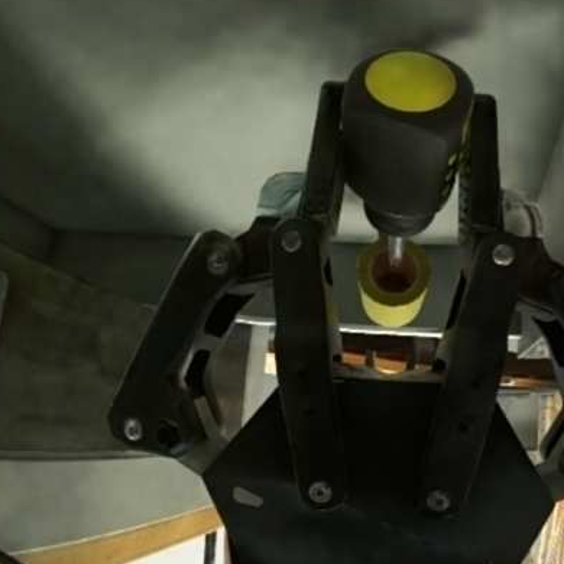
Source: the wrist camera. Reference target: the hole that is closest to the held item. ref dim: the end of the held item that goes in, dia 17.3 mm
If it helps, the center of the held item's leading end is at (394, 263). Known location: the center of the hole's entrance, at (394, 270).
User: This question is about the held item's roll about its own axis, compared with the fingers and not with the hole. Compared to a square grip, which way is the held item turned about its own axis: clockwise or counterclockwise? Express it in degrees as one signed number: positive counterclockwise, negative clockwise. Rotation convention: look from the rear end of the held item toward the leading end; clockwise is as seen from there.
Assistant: -5
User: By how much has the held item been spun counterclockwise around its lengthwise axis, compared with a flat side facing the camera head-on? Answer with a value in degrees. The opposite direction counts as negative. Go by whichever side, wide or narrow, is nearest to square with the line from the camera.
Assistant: -4
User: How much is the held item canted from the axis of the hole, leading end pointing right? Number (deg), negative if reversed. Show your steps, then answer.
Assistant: Leading end at (394, 263)
50 mm back along its center line: (400, 194)
If it were straight, that would be at (398, 217)
The difference has a component of 1.0 px right
At about 3.18 px/mm, that's 1.0 / 3.18 = 0.3 mm
Its rear end leans asin(0.3 / 50) = 0° that way
Answer: 0
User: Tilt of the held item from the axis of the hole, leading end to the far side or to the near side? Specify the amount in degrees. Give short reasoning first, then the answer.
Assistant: Leading end at (394, 263)
50 mm back along its center line: (400, 194)
If it were straight, that would be at (398, 217)
The difference has a component of 24.2 px to the far side
At about 2.93 px/mm, that's 24.2 / 2.93 = 8.3 mm
Its rear end leans asin(8.3 / 50) = 10° that way, so its leading end points to the near side
Answer: Near side, 10°
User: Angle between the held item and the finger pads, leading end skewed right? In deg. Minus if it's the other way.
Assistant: 0
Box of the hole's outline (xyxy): [371, 249, 416, 292]
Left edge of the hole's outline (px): (371, 269)
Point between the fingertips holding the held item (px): (408, 103)
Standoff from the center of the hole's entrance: 13.2 mm
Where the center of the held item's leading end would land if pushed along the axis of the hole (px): (394, 271)
